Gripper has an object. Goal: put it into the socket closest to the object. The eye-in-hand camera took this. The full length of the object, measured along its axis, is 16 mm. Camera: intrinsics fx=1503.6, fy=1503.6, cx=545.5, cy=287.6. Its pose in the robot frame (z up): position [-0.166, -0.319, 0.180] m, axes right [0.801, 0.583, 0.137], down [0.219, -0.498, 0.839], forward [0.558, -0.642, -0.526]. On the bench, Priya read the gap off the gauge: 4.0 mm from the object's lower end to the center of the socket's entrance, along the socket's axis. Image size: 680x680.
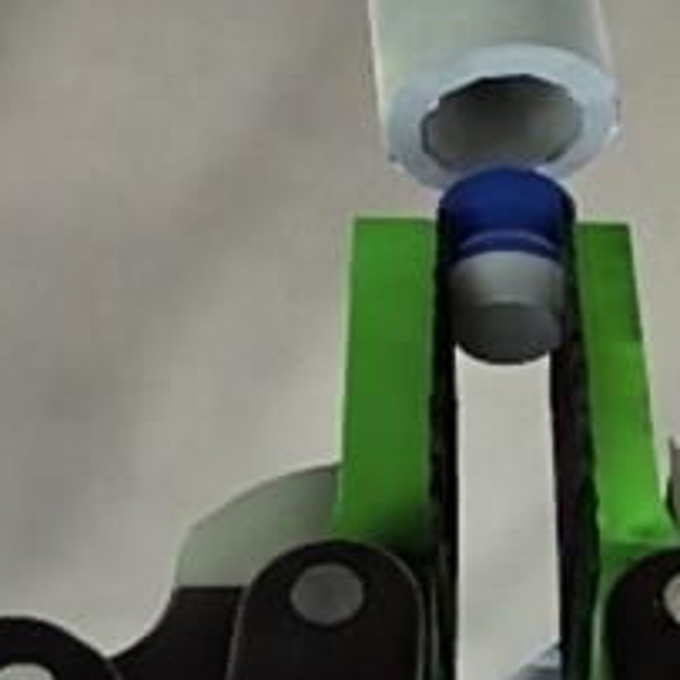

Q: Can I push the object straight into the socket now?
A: No. Swing the object's tail end 6.4° to the right and 6.4° away from the viewer, pivoting on its leading end. Move the object 0.6 mm to the right and 5.1 mm toward the viewer. Then guide it straight in.

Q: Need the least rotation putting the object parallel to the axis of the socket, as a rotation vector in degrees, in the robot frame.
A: [1, 9, 0]

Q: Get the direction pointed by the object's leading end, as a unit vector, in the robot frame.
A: [0.16, -0.01, -0.99]

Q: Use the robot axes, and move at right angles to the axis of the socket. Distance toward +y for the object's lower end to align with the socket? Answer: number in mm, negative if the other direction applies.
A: 4.3
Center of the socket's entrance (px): (502, 128)
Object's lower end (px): (506, 196)
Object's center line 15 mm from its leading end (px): (506, 325)
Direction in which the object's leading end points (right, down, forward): [-0.02, -0.79, 0.62]
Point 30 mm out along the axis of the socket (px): (547, 417)
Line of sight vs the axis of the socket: 52.0°
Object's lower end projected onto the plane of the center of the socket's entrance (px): (501, 162)
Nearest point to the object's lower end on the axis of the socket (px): (508, 162)
